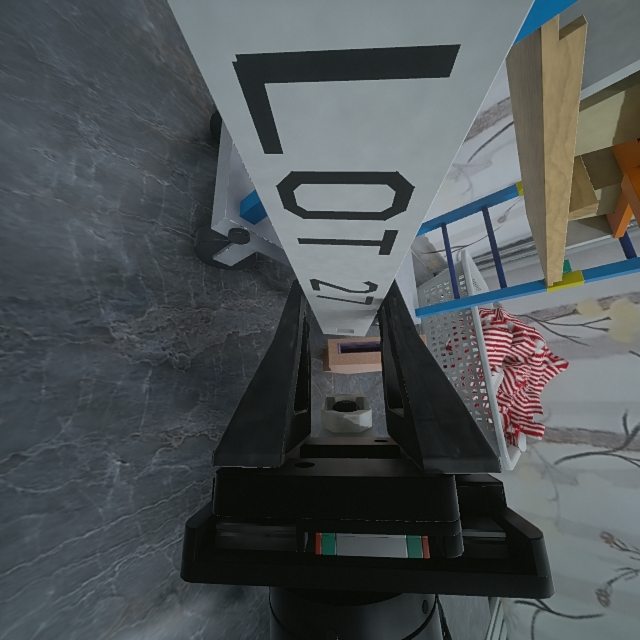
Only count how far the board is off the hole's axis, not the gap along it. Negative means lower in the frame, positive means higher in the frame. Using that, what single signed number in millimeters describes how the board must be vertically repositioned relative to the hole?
-10.8 mm
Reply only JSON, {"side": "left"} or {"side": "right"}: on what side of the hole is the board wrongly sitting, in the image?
{"side": "left"}
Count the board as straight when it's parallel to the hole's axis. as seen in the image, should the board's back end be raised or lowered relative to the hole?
it should be raised.
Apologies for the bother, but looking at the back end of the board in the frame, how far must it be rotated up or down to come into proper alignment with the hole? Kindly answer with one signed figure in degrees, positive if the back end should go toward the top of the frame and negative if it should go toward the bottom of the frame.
+4.6°
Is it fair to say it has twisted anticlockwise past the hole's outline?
No
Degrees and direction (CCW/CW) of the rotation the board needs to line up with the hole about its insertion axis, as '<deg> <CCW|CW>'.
6.6 CCW
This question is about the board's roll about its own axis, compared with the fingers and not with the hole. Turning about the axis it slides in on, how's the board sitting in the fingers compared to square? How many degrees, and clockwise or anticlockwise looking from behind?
5.6 degrees clockwise
